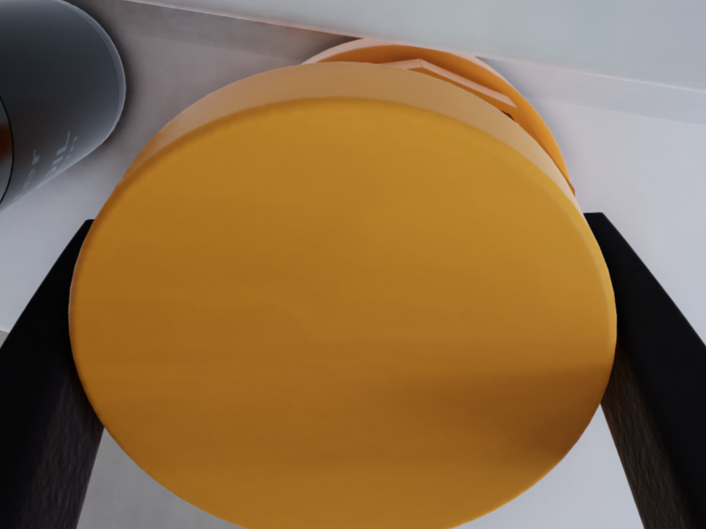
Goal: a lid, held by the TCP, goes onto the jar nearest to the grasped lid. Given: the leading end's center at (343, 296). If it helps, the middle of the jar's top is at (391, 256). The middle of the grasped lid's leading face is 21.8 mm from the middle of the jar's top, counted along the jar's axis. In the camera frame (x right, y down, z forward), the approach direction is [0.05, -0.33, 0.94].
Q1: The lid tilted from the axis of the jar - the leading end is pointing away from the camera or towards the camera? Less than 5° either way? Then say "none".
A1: towards
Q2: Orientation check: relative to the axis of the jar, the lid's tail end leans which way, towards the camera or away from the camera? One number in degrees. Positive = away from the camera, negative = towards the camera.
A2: 10
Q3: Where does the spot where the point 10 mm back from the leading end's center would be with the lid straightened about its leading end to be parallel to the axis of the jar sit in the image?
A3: (340, 324)
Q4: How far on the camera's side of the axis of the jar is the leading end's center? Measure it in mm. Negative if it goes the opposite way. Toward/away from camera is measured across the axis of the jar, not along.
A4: 1.1
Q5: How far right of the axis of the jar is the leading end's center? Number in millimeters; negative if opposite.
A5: -7.5
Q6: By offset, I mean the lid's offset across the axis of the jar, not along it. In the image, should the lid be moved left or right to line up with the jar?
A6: Right
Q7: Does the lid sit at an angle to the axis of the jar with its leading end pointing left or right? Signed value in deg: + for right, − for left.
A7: -1
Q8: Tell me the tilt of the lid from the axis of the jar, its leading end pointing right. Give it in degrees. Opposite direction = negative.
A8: -1
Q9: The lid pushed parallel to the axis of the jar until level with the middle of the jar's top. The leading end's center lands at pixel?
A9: (349, 248)
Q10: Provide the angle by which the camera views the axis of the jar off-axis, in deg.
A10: 20
